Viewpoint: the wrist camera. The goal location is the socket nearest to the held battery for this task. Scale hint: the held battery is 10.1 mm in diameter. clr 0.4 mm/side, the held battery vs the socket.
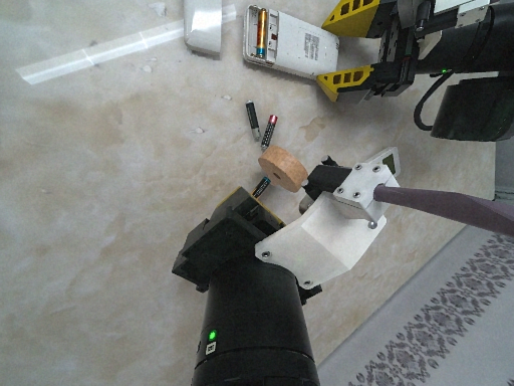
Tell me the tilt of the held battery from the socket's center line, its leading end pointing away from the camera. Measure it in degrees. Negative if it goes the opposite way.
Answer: +1
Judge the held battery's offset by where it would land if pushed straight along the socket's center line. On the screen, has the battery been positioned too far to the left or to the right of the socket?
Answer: It has been positioned too far to the left.
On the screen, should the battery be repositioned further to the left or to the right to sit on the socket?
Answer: It should be repositioned further to the right.
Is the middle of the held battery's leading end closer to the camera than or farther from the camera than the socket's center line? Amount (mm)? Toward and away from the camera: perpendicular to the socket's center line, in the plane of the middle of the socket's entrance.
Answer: Unclear from this view: probably between 2 mm closer and 16 mm farther. A closer look or another angle would help.
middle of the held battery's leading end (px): (267, 178)
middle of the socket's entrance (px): (277, 176)
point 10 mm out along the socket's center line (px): (271, 182)
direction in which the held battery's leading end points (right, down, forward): [0.61, -0.79, 0.13]
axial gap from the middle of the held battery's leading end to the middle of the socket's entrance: 7 mm
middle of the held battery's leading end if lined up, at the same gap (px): (272, 180)
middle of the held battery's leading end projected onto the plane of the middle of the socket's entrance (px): (271, 174)
